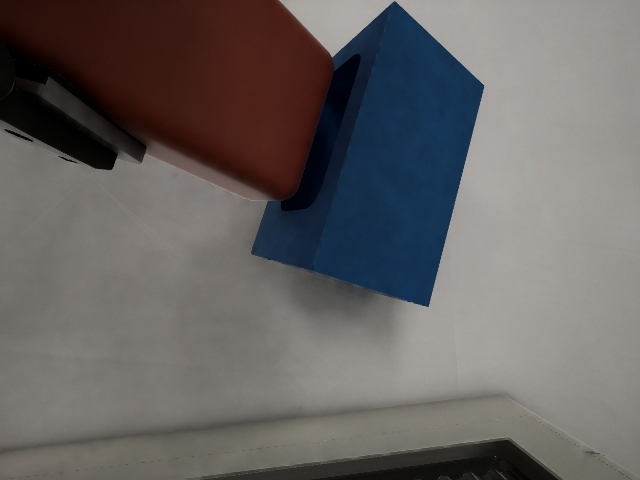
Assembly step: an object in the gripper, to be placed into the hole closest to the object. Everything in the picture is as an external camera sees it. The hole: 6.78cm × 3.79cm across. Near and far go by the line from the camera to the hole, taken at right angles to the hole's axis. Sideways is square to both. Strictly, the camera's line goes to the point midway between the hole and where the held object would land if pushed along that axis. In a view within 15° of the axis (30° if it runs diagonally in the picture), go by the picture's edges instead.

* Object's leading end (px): [297, 136]
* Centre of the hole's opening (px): [317, 136]
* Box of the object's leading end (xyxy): [259, 67, 338, 199]
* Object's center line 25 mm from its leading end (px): [248, 102]
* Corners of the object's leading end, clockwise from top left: [296, 86], [338, 67], [298, 198], [259, 199]
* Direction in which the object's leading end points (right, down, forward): [0.68, 0.30, 0.67]
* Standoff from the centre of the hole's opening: 6.9 mm
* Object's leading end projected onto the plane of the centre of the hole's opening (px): [310, 143]
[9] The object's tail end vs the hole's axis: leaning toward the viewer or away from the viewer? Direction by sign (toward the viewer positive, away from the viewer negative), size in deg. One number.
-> 12
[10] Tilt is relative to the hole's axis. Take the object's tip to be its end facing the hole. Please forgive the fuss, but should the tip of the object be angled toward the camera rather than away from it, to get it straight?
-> Yes
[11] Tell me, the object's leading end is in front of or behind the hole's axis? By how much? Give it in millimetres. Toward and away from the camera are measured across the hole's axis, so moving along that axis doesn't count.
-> Behind, 3.2 mm
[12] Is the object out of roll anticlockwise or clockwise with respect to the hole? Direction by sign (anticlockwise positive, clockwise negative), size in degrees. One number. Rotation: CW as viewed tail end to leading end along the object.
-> 1
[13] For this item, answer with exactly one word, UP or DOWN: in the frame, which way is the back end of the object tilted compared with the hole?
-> UP
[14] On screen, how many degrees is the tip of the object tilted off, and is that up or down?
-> 6°, down
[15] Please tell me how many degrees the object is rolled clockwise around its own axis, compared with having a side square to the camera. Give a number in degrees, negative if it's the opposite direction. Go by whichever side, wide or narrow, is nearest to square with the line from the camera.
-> -28
